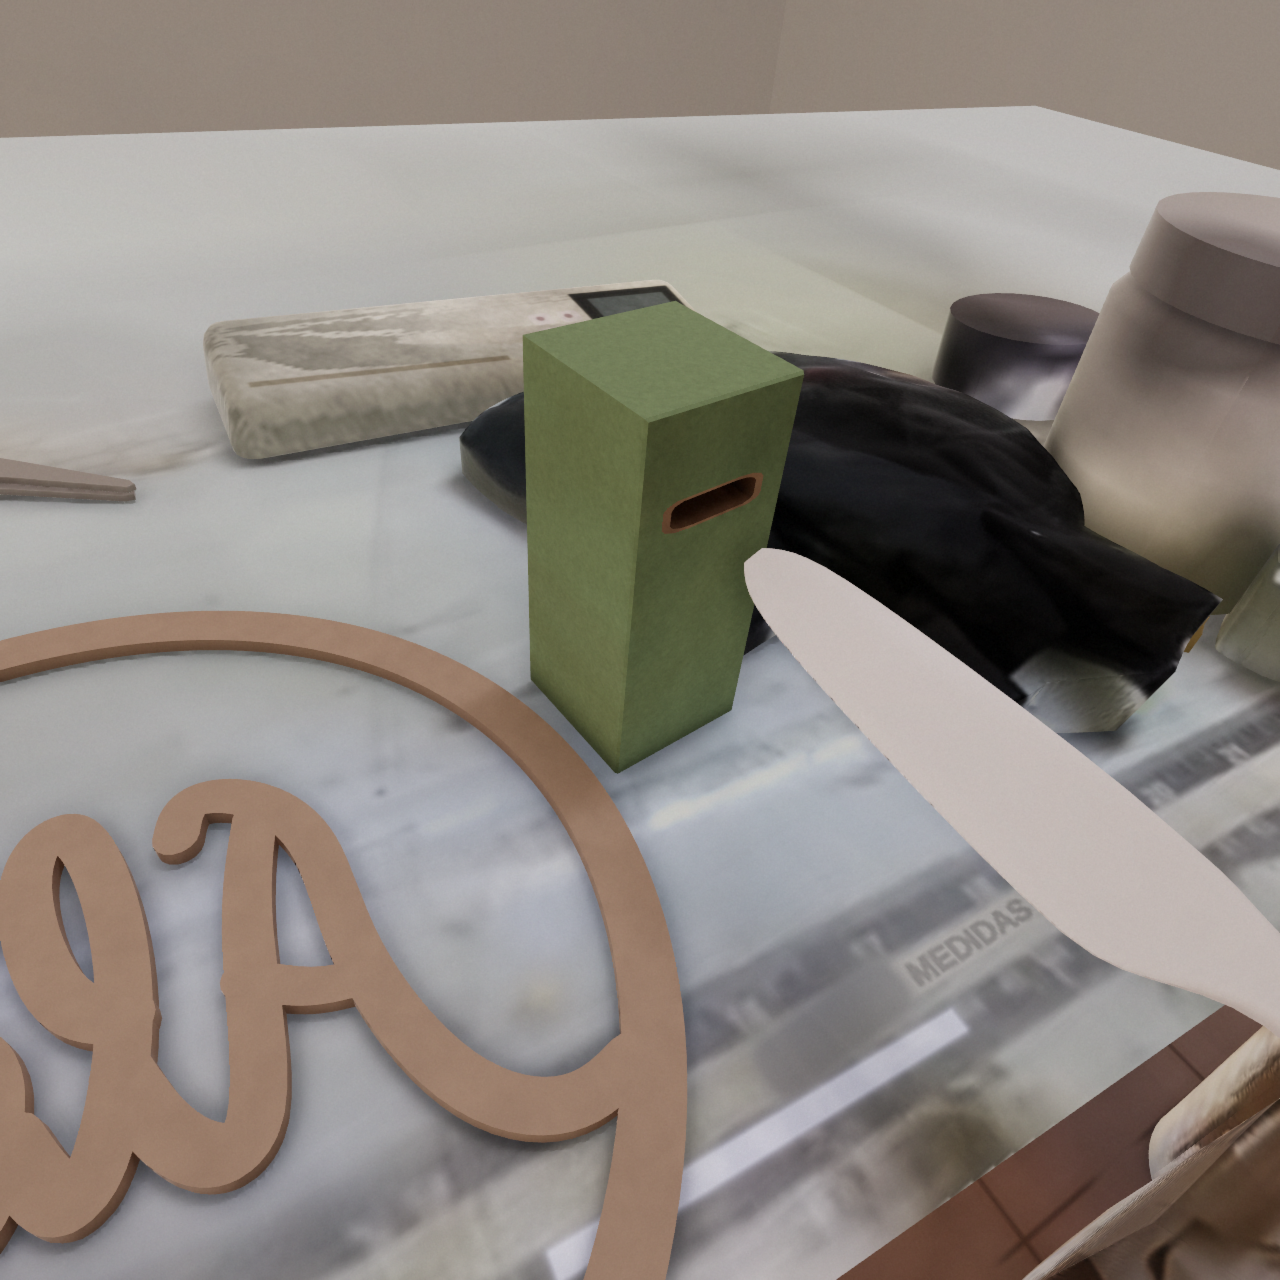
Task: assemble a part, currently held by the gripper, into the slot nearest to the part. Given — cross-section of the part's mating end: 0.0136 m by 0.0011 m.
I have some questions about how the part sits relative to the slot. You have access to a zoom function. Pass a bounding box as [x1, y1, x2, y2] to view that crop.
[600, 350, 1030, 780]
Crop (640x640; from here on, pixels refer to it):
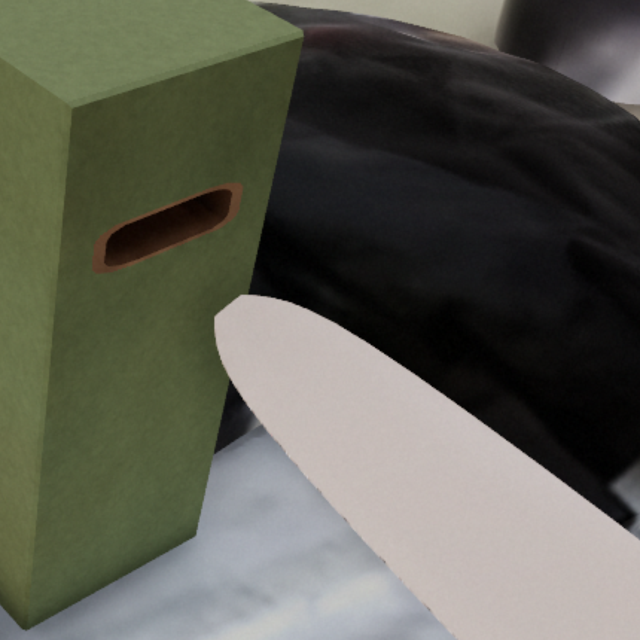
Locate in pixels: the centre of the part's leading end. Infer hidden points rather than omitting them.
[228, 307]
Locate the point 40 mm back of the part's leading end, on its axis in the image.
[529, 573]
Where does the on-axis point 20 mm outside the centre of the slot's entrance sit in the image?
[304, 324]
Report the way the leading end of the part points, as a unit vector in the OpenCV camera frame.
[-0.61, -0.64, 0.47]
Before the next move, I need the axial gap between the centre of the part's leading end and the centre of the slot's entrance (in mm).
10.1 mm
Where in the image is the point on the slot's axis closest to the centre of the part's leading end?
[234, 274]
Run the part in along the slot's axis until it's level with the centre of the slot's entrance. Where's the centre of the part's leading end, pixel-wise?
[165, 259]
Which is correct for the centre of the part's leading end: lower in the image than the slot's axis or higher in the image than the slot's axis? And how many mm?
Lower, 3.1 mm
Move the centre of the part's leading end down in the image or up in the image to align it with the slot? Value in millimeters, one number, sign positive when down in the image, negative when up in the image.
-3.1
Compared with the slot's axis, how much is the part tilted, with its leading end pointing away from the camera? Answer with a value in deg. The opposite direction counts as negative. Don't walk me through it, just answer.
-5
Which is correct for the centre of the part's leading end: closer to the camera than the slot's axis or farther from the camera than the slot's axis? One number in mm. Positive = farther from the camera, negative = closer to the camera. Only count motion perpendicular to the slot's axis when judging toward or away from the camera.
2.9
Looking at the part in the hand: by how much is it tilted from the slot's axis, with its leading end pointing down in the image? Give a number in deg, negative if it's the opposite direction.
-4
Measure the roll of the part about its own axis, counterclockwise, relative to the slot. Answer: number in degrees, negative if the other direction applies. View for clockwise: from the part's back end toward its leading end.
25
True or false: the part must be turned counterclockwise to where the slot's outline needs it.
False
